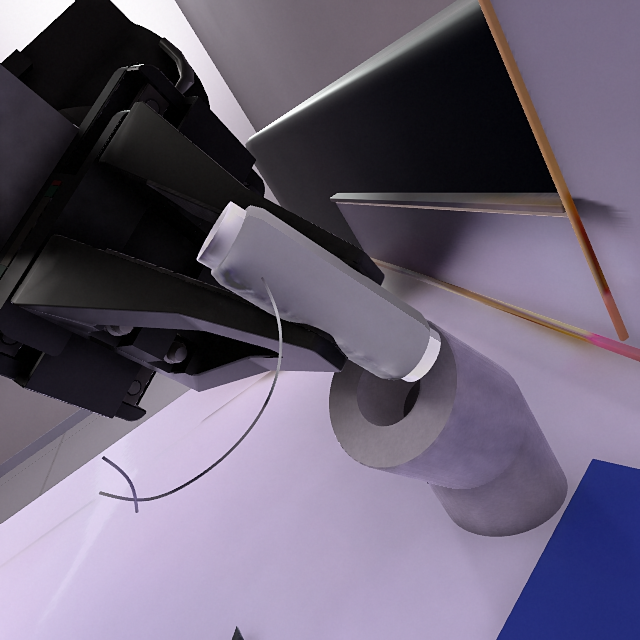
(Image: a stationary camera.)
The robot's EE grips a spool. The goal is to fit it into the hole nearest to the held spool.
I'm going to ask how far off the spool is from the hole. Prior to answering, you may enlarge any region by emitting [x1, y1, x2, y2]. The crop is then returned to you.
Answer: [140, 90, 530, 480]
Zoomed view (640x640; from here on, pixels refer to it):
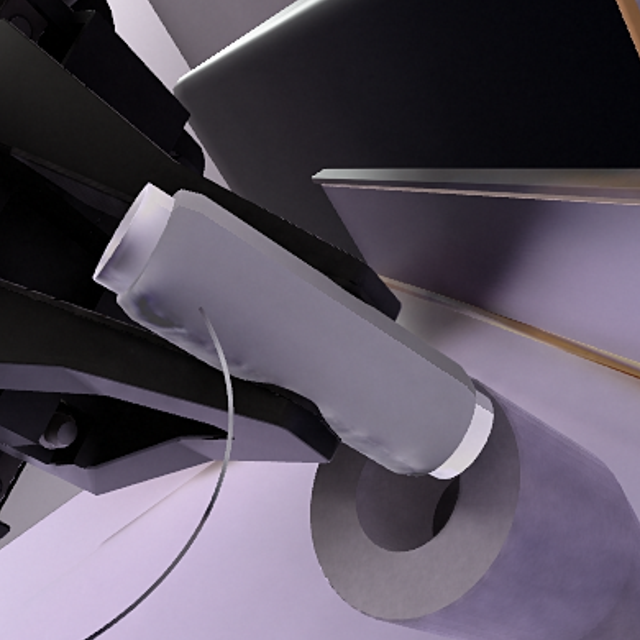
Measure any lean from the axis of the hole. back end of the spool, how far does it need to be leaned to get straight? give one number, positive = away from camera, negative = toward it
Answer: -21°
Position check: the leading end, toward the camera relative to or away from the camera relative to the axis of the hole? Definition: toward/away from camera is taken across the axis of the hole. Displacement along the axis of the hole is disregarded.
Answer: Toward
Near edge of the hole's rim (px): [452, 513]
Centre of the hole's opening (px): [405, 488]
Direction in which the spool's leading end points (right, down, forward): [0.81, 0.48, 0.33]
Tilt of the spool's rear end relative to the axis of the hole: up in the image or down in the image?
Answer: Up
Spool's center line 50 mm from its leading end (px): [174, 261]
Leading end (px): [460, 436]
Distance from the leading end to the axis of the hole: 13.3 mm
